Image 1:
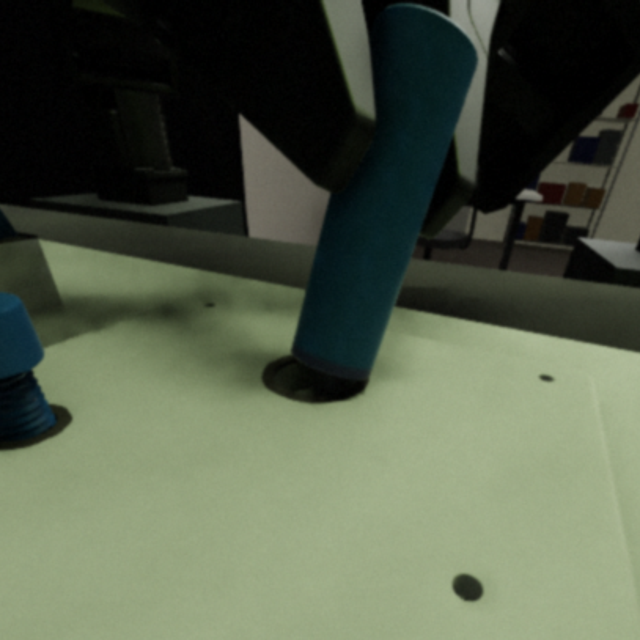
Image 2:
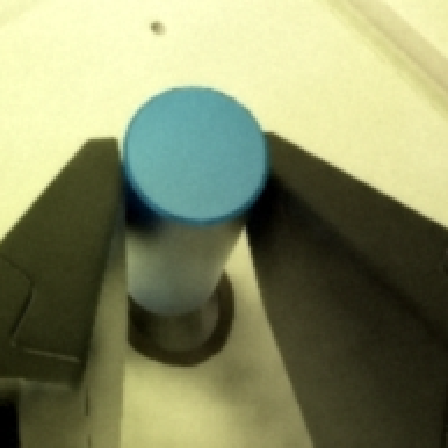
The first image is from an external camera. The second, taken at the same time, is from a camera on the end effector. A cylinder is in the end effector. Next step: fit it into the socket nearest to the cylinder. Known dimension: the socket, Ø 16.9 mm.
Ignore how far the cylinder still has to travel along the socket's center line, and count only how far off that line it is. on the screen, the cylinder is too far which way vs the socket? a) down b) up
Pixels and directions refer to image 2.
b

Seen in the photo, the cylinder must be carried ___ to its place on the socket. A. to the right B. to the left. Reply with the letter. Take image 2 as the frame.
A

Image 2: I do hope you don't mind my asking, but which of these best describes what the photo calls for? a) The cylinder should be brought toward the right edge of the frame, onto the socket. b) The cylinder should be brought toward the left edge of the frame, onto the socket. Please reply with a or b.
a

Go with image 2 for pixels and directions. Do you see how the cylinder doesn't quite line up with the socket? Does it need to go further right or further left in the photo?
It needs to go further right.

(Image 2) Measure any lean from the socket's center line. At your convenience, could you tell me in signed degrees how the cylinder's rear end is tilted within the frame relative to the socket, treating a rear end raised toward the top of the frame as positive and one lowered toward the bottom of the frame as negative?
-6°

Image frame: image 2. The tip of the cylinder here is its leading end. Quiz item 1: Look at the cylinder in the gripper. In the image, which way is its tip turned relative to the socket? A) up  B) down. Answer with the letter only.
A

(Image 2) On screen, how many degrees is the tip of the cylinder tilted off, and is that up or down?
6°, up

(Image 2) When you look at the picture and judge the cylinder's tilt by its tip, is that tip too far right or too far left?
The tip is too far right.

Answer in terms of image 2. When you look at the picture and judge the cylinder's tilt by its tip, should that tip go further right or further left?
The tip should go further left.
